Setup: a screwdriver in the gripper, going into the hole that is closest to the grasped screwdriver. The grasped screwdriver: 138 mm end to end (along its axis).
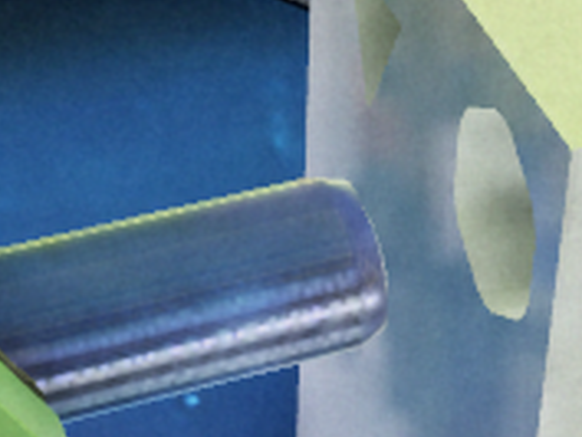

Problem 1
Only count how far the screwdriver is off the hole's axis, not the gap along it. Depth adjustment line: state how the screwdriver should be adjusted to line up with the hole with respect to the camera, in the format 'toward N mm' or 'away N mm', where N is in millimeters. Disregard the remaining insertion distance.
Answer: toward 5.0 mm
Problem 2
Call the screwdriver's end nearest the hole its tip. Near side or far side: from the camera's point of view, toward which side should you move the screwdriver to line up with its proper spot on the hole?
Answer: Near side
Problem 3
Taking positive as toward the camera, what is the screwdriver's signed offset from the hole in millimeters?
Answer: -5.0 mm
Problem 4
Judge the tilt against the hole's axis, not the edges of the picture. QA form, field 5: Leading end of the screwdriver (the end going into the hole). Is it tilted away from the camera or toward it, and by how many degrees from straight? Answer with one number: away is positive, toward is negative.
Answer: -5.5°
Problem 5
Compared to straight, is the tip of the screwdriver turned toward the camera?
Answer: Yes
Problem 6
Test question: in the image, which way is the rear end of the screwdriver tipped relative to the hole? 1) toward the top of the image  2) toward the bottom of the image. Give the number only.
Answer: 2
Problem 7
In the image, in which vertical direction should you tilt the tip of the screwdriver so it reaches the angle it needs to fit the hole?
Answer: Down
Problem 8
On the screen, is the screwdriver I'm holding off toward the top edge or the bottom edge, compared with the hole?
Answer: bottom
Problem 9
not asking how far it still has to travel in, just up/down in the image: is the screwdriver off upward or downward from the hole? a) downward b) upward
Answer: a
